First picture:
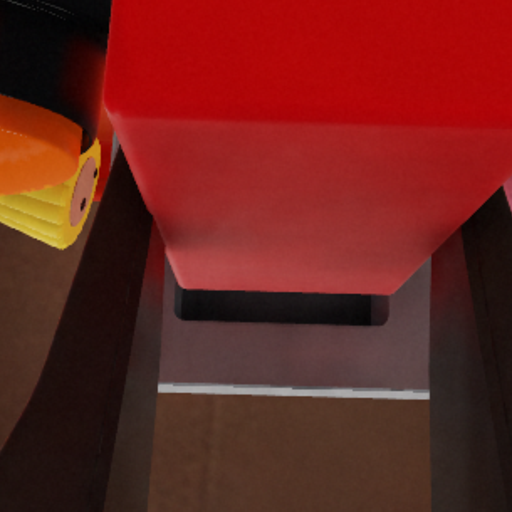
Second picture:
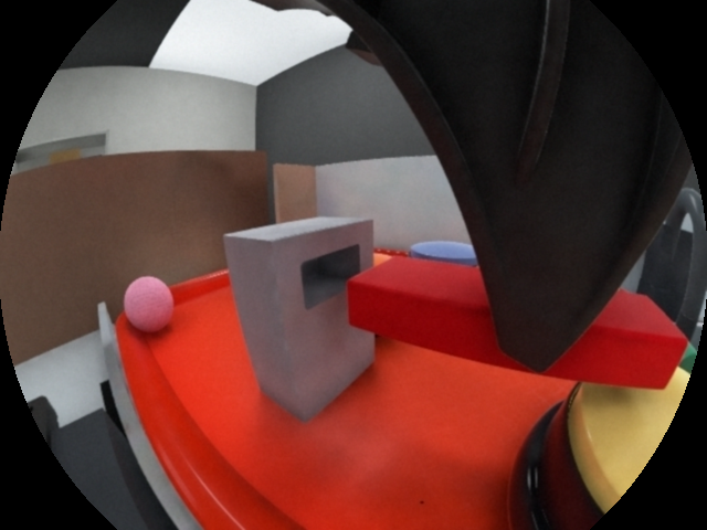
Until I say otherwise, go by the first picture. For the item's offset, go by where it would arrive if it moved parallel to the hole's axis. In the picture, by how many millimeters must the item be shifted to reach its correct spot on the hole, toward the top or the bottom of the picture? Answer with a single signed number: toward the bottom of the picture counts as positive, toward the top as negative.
+1.5 mm
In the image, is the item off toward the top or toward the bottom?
Top
